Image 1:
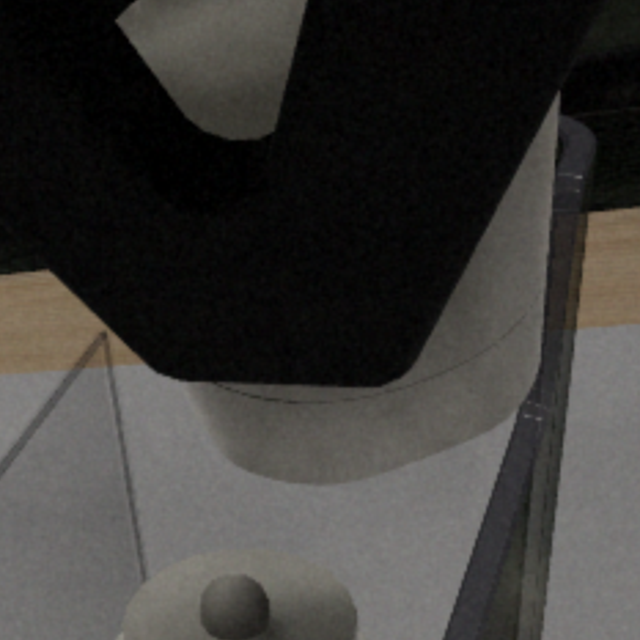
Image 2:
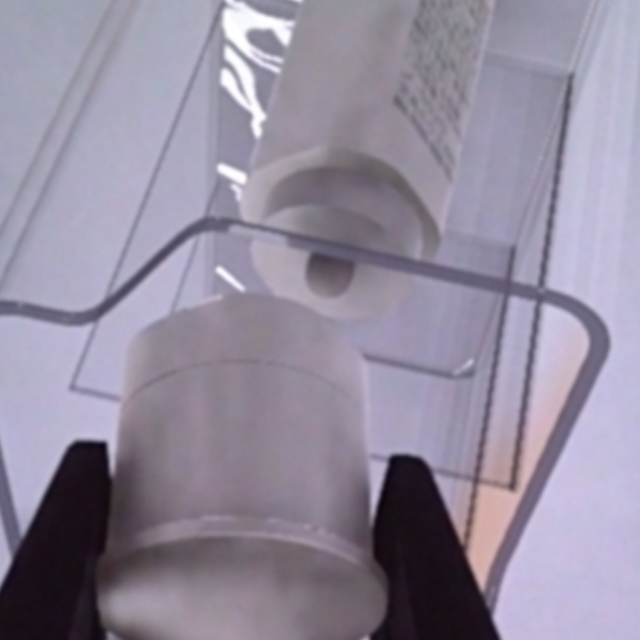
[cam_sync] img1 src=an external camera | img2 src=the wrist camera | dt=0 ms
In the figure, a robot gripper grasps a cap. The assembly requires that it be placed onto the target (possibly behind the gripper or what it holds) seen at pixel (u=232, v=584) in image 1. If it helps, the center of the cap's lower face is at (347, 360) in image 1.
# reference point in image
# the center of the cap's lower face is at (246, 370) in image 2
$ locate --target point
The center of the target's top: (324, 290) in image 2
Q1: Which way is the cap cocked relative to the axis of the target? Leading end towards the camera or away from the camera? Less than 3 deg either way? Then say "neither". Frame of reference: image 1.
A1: Away
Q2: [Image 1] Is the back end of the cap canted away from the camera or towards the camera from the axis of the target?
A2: Towards
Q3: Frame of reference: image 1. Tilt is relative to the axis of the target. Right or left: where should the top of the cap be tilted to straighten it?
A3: right
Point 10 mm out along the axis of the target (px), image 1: (221, 488)
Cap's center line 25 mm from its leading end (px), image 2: (238, 596)
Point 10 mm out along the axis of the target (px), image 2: (305, 358)
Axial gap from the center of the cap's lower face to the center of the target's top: 19.1 mm
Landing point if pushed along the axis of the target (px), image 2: (288, 231)
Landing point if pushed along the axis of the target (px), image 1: (352, 562)
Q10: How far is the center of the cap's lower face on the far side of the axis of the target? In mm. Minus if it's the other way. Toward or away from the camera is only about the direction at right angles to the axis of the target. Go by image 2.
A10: -7.8
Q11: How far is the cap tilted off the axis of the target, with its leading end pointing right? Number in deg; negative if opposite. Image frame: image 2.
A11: -12
